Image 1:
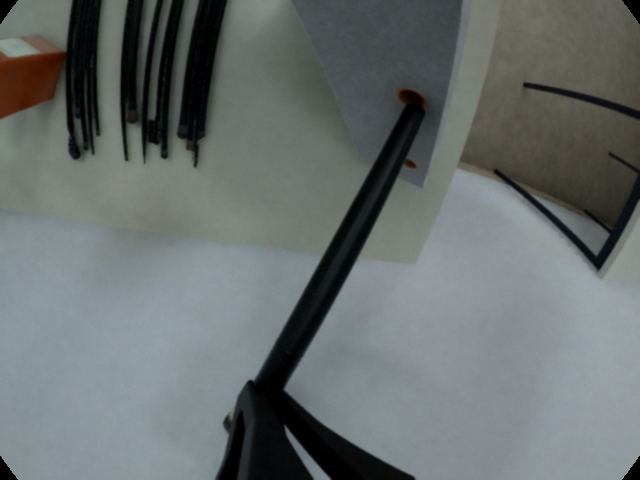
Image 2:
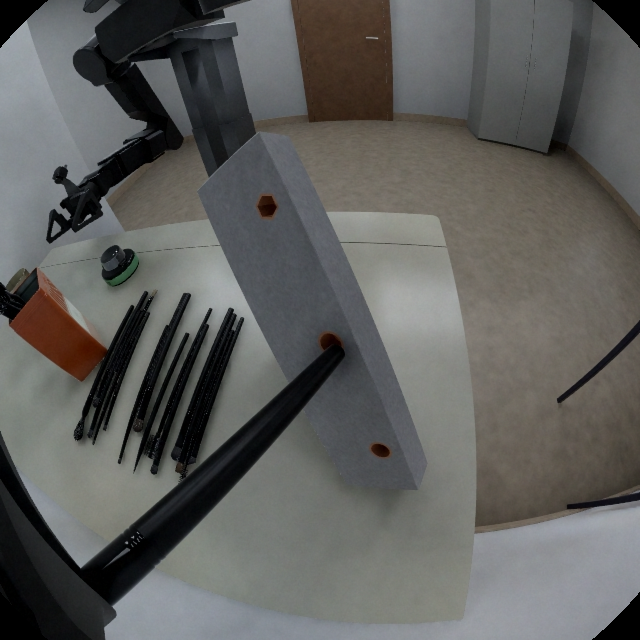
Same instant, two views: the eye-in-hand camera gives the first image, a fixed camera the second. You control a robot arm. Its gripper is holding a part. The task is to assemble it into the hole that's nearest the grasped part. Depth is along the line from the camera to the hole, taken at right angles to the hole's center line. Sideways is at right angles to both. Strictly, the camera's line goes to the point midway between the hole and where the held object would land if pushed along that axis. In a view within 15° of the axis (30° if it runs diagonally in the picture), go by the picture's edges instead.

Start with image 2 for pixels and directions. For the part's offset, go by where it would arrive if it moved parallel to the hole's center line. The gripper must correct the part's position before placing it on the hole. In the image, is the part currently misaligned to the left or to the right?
To the right
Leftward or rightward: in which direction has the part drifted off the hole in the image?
Rightward
